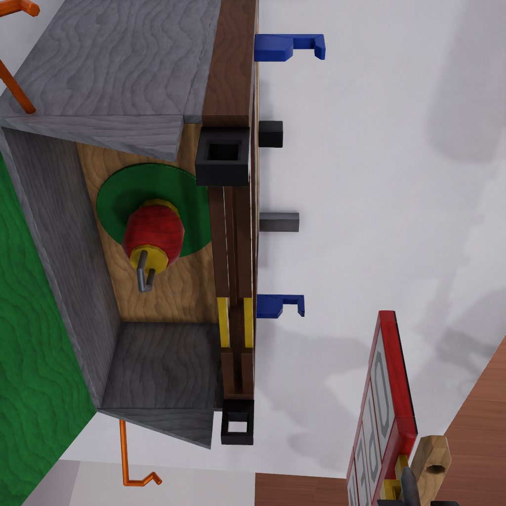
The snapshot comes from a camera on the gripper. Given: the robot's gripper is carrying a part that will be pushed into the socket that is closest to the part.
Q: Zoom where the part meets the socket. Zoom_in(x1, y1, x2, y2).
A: zoom_in(330, 366, 470, 506)
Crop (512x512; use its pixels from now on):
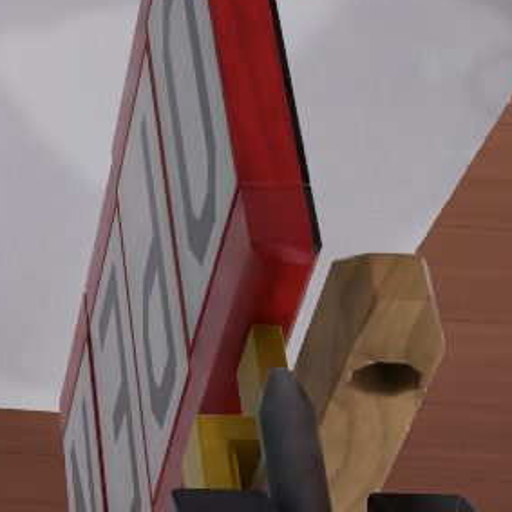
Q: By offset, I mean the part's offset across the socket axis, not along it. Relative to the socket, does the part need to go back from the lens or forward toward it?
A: Back from the lens, 7 mm.
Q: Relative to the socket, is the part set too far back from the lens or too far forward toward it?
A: Too far forward toward the lens, 7 mm.
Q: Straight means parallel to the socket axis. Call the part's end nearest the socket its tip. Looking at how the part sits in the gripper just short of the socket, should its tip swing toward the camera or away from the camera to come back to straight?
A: Its tip should swing 4° away from the camera.
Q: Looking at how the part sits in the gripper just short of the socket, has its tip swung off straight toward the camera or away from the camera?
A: Its tip has swung 4° toward the camera.
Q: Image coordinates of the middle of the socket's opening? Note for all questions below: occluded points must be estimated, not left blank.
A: [384, 379]
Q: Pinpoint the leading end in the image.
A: [279, 370]
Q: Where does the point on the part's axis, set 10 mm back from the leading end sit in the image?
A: [296, 480]
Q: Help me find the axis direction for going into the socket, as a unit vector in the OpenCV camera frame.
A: [0.03, -0.69, 0.72]
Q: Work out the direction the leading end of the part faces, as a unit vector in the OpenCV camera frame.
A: [0.02, -0.74, 0.67]
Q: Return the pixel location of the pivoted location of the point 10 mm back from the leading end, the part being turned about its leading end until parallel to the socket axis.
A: [297, 477]
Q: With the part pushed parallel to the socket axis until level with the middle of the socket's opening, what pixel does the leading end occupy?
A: [276, 353]
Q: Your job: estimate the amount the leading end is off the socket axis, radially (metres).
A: 0.012
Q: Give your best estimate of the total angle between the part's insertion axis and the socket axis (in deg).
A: 4
